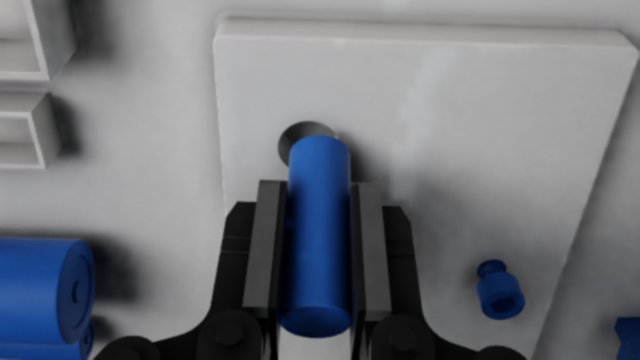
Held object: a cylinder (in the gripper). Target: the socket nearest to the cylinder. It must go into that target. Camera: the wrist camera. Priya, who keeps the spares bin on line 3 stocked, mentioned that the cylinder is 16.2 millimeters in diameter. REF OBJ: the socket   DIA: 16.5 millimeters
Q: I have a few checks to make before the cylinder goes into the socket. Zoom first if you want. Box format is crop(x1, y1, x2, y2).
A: crop(130, 70, 420, 360)
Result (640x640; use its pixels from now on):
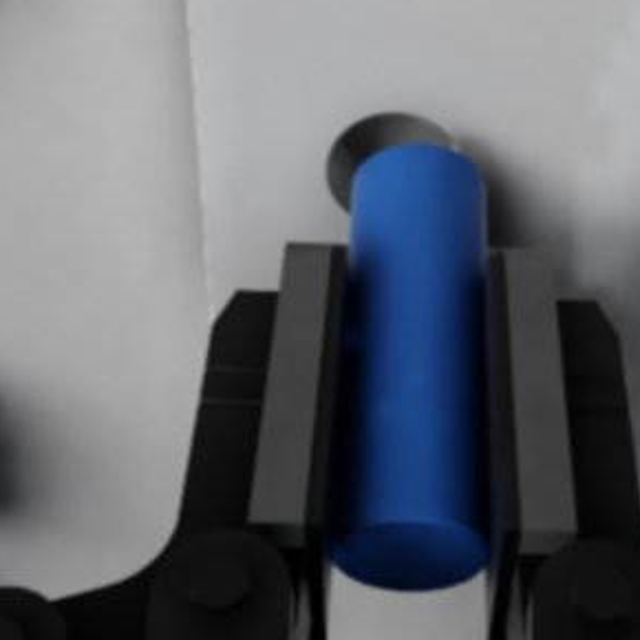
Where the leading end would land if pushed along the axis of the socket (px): (419, 173)
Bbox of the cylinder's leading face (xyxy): [352, 140, 485, 229]
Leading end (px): (419, 186)
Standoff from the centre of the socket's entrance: 3 mm
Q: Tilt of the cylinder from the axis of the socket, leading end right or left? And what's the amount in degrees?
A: 1° right
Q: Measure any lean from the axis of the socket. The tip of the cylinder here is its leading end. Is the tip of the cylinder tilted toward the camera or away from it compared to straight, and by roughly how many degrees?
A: Toward the camera, 15°
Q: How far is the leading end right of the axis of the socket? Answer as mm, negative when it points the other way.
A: 3
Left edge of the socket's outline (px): (326, 172)
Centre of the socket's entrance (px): (395, 173)
